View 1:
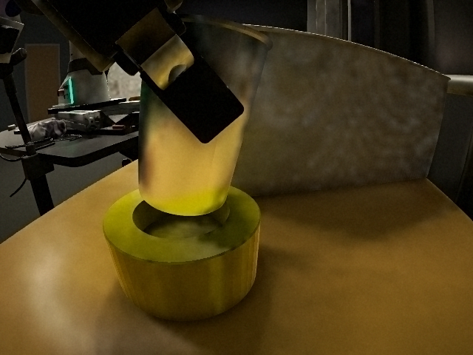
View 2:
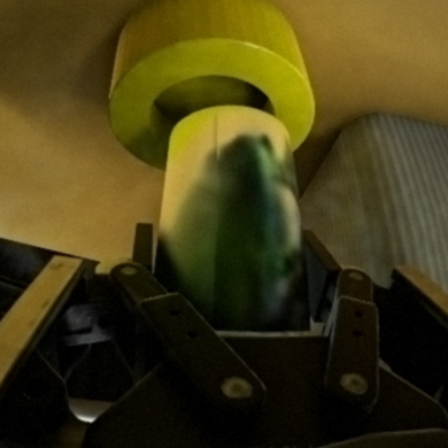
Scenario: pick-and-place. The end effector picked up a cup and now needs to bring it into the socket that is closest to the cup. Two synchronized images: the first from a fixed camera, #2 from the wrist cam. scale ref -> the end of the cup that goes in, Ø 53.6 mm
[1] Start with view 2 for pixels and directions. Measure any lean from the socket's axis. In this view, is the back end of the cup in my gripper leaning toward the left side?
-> Yes
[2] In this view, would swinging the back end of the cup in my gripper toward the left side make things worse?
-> Yes
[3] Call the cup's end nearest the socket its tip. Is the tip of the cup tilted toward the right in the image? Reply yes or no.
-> yes
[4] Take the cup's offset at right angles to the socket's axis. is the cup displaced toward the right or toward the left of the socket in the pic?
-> toward the right
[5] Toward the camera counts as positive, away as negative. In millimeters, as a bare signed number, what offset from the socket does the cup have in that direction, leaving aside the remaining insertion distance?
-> -2.7
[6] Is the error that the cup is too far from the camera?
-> Yes
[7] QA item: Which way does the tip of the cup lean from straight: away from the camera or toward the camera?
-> The tip leans 10° toward the camera.
